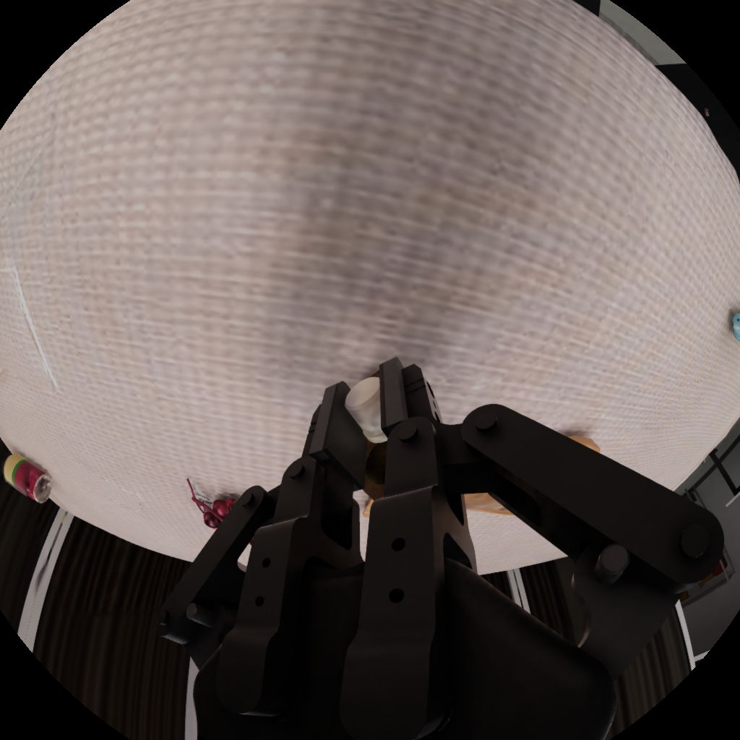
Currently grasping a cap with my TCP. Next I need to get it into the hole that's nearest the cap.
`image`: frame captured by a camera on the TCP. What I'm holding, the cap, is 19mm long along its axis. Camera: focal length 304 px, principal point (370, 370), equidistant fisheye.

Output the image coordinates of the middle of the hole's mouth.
(385, 459)
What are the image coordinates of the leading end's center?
(386, 426)
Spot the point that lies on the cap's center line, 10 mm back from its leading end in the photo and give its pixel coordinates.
(374, 407)
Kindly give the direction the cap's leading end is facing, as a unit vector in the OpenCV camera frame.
[0.48, 0.76, 0.44]
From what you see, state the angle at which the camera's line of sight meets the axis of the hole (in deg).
49
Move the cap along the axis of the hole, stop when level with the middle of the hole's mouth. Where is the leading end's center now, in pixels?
(404, 439)
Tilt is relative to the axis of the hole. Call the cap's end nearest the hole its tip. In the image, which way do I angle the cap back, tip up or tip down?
Tip up
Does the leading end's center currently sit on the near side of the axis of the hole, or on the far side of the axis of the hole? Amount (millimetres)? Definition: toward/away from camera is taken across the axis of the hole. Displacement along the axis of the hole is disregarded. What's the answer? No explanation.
2 mm to the near side
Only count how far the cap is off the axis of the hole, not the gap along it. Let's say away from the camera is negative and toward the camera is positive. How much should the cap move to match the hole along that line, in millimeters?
-2 mm
